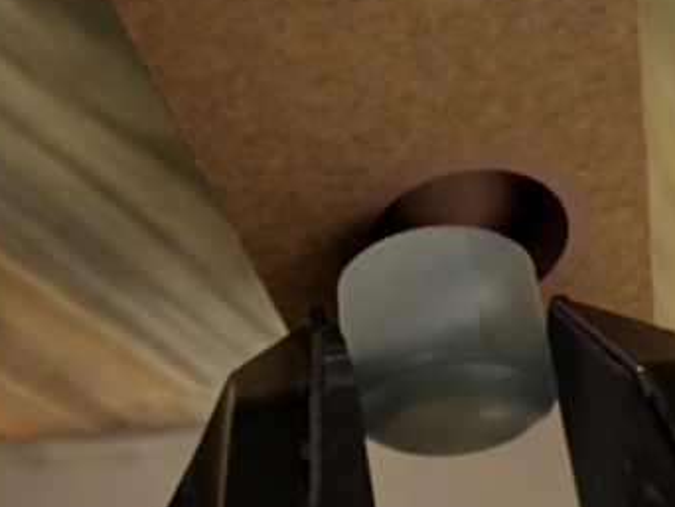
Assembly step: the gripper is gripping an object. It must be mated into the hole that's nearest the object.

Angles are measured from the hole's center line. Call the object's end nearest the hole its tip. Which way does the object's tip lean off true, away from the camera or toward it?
Toward
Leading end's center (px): x=435, y=281
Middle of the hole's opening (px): x=466, y=247
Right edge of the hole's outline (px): x=569, y=224
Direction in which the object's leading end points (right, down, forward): [-0.04, -0.84, 0.55]
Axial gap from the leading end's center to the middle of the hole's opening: 4.0 mm
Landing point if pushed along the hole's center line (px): x=430, y=255
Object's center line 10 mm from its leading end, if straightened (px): x=449, y=351
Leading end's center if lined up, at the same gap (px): x=472, y=272
